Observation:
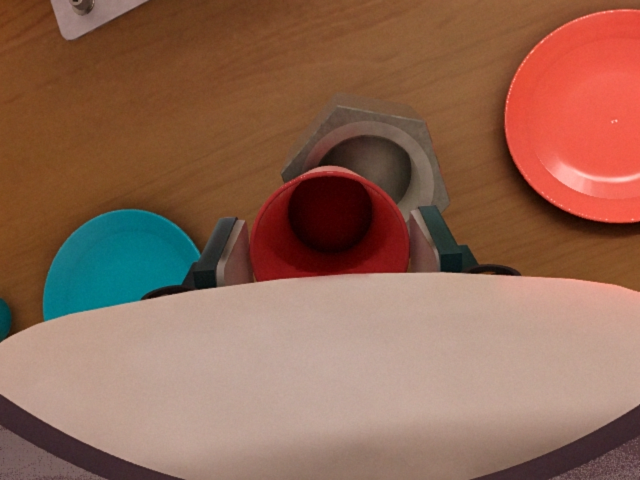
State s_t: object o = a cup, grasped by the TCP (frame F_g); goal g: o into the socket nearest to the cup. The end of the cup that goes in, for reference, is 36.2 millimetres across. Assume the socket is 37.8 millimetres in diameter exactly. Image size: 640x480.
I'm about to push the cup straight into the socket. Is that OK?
No. Tilt the cup's tail end 5 deg toward the bottom of the picture, pivoting on its leading end. Move the cup 12.6 mm to the right and 6.1 mm toward the top of the picture. Then push it straight in.
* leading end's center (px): [330, 210]
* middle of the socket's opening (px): [366, 188]
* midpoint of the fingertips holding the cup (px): [331, 262]
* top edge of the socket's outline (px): [367, 134]
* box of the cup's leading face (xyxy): [284, 165, 375, 254]
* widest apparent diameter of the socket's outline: 108 px
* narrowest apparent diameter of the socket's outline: 104 px
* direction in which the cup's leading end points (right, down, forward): [0.02, -0.24, 0.97]
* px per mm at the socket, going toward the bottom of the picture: 2.8

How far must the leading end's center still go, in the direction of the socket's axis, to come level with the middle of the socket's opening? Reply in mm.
Can't tell exactly from nearly end-on: probably 0 to 19 mm. A side view would help.
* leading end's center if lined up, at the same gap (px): [367, 193]
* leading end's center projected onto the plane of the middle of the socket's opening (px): [330, 205]
